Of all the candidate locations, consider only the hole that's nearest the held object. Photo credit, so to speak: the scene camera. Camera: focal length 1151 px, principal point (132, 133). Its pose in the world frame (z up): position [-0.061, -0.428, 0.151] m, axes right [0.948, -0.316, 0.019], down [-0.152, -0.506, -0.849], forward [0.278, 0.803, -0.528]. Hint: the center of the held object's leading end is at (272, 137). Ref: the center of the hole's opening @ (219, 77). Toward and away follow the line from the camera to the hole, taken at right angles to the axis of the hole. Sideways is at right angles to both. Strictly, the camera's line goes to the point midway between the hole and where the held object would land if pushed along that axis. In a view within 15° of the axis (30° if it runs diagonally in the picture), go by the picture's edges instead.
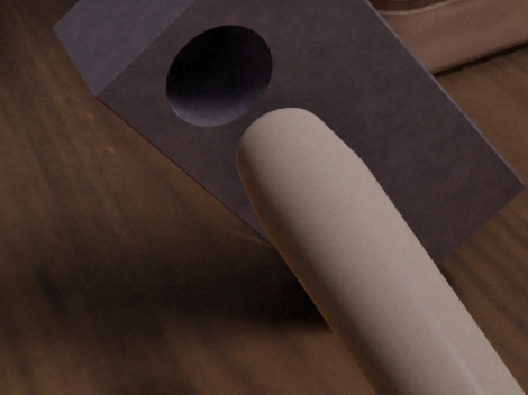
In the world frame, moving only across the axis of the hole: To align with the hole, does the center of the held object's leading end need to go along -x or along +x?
-x

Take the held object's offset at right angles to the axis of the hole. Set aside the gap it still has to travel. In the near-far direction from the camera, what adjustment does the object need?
Move it nearer the camera.

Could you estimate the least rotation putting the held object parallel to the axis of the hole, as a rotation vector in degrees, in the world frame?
[-7, 0, -1]

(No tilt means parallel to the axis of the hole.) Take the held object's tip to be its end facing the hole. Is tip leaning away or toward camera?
toward

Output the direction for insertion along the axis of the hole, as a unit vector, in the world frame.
[0.00, 1.00, 0.00]
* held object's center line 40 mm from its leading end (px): (404, 328)
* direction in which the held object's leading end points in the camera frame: [-0.33, -0.60, 0.73]
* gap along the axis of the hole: 14 mm
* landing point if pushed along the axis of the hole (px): (236, 92)
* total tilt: 7°
